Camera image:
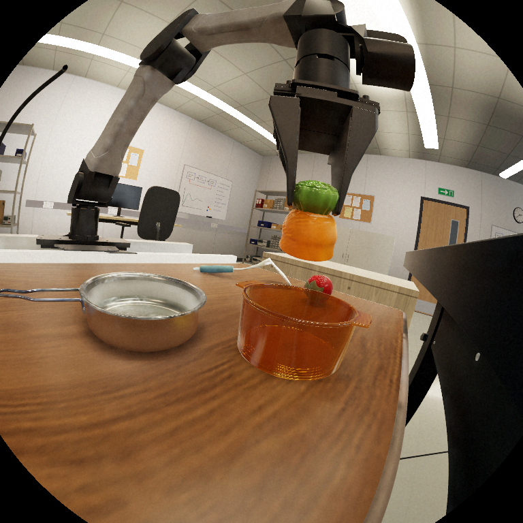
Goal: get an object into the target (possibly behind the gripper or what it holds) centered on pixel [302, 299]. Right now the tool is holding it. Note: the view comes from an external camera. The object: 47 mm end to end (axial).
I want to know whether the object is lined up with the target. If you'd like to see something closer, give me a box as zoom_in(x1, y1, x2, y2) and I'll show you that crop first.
zoom_in(160, 130, 380, 350)
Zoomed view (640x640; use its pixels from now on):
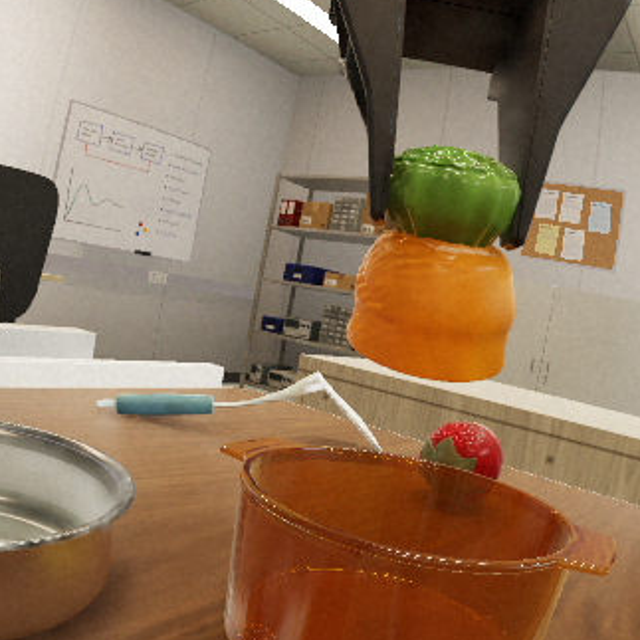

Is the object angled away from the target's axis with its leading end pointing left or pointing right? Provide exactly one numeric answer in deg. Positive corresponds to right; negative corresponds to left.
-1.2

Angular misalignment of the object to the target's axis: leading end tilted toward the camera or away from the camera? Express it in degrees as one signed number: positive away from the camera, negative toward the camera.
19.3
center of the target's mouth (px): (413, 493)
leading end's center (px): (424, 348)
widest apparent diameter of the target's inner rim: 327 px
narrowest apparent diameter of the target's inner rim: 89 px
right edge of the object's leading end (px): (502, 366)
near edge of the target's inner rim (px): (403, 548)
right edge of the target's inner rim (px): (568, 525)
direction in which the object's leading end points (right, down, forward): [-0.11, 0.89, 0.44]
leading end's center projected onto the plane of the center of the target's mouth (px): (395, 489)
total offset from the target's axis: 4.4 mm
